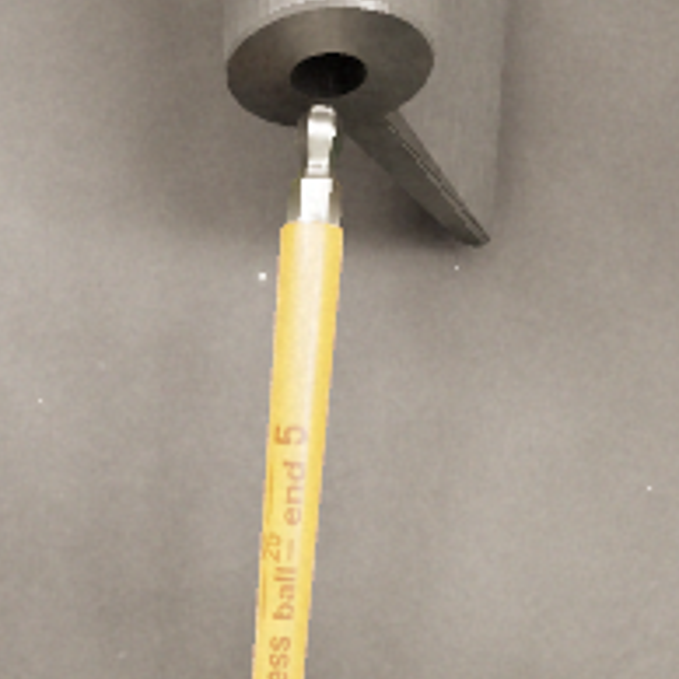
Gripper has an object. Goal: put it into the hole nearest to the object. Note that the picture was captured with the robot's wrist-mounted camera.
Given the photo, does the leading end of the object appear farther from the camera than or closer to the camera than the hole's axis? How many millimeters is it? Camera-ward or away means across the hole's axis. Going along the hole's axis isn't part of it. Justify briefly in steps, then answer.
Leading end at [321, 111], hole at [328, 76]
Gap along the axis ≈ 2.5 mm
Pushed straight in, it lands at [321, 86]
Its miss has a component of 9.9 px farther from the camera
Scale that way ≈ 5.03 px/mm
Offset = 9.9 / 5.03 = 2.0 mm
So: 2.0 mm farther
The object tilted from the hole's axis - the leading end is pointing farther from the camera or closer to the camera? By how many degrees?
7° closer
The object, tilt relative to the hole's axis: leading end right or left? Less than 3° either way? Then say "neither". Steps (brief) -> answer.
Leading end at [321, 111]
50 mm back along its center line: [289, 539]
If it were straight, that would be at [318, 545]
The difference has a component of 29.9 px left
At about 7.21 px/mm, that's 29.9 / 7.21 = 4.1 mm
Its rear end leans asin(4.1 / 50) = 5° that way, so its leading end points right
So: right
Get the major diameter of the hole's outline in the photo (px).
78
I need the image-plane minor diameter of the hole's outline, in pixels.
45
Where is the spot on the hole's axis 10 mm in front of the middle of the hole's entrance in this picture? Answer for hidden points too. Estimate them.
[327, 177]
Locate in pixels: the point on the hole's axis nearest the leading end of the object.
[327, 102]
